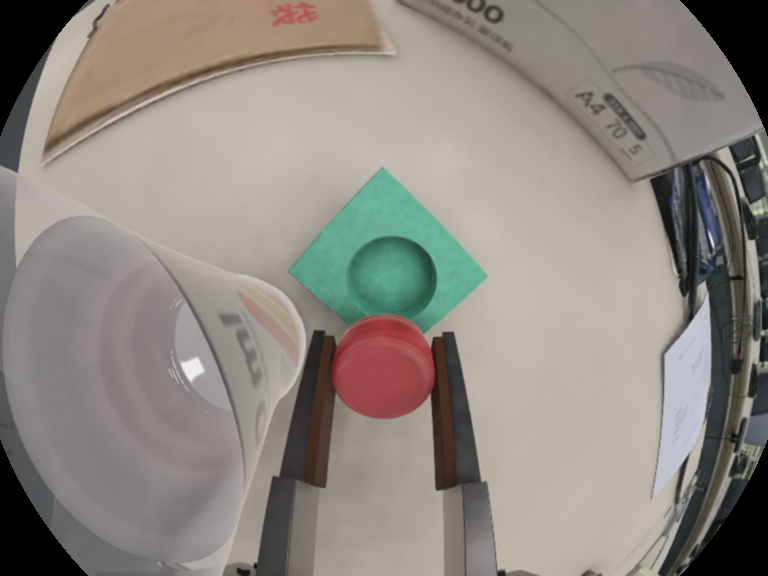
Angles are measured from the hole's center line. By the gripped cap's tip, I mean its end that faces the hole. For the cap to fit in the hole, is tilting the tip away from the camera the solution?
No

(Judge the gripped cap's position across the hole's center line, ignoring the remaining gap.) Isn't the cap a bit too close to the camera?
No

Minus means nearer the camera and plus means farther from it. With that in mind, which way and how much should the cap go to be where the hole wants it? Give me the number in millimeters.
-22.5 mm

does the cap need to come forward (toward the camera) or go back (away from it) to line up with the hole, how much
forward, 22.5 mm

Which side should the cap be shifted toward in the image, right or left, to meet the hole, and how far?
Right, 2.4 mm

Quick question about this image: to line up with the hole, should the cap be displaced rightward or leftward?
It should be displaced rightward.
